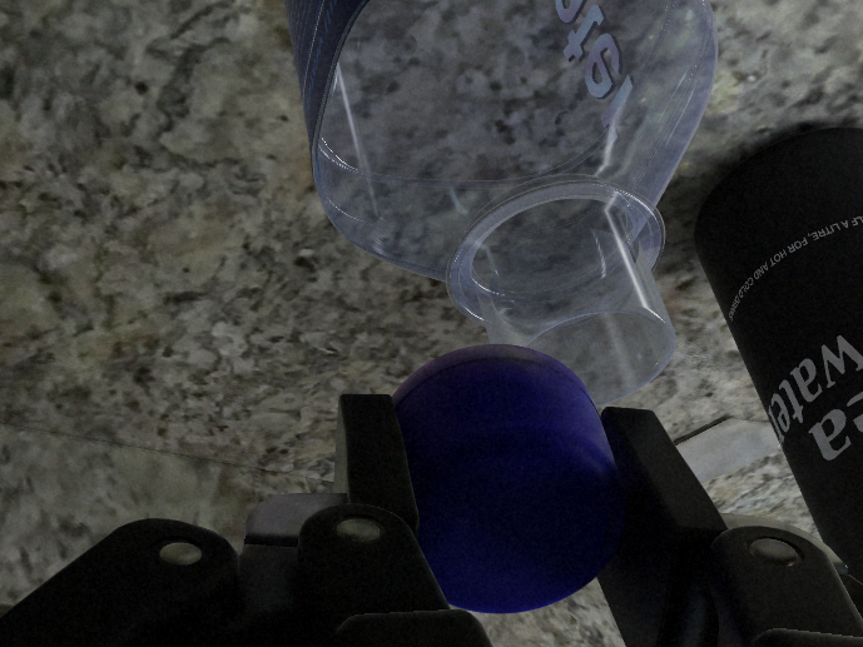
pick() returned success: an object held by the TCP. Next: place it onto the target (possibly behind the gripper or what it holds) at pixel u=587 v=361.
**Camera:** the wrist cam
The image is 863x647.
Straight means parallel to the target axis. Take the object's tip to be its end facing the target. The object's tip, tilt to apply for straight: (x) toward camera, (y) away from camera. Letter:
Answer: x

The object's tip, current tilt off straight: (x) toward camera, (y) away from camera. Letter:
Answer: y

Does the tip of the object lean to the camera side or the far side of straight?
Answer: It leans to the far side, by 24.6°.

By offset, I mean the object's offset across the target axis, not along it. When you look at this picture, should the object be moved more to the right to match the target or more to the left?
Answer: right

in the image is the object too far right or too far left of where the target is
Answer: too far left

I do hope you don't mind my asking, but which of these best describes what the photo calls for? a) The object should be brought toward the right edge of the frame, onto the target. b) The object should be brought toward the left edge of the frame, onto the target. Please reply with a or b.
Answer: a
